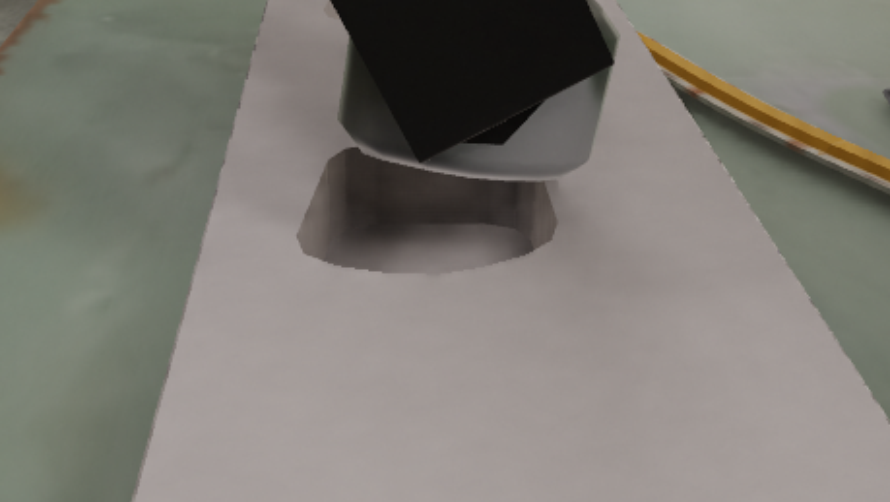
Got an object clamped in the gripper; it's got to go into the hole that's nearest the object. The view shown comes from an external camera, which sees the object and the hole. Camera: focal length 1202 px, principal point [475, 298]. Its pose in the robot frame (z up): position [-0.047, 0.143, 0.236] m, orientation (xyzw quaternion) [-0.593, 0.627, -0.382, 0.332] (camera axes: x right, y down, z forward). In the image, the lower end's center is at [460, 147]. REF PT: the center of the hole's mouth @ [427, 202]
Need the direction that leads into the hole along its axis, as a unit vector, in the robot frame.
[0.00, 0.00, -1.00]

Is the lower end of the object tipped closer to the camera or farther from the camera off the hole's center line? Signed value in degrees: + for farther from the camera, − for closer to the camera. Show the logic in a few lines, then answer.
If it were straight, the object would be seen about 68° from end-on
It's seen about 79° from end-on
Its top leans 79 - 68 = 11° farther from the camera, so its lower end points closer to the camera
Final answer: -11

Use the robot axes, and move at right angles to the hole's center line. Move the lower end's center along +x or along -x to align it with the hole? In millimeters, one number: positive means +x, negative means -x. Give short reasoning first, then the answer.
Move right ≈ -2.9 mm, along [-0.06, -1.00, 0.00]
Move farther from the camera ≈ 2.1 mm, along [1.00, -0.06, 0.00]
x: -2.9 × -0.06 + 2.1 × 1.0 = 2.3 mm
Final answer: 2.3

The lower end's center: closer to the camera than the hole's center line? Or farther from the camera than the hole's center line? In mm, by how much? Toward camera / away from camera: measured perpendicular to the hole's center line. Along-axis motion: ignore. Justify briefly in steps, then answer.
Lower end at [460, 147], hole at [427, 202]
Gap along the axis ≈ 6.4 mm
Pushed straight in, it lands at [458, 212]
Its miss has a component of 9.7 px closer to the camera
Scale that way ≈ 4.63 px/mm
Offset = 9.7 / 4.63 = 2.1 mm
Final answer: 2.1 mm closer

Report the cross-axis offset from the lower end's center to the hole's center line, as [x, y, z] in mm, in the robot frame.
[2.3, 2.7, 0.0]
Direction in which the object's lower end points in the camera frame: [-0.17, 0.93, 0.31]
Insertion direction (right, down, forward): [-0.04, 0.87, 0.49]
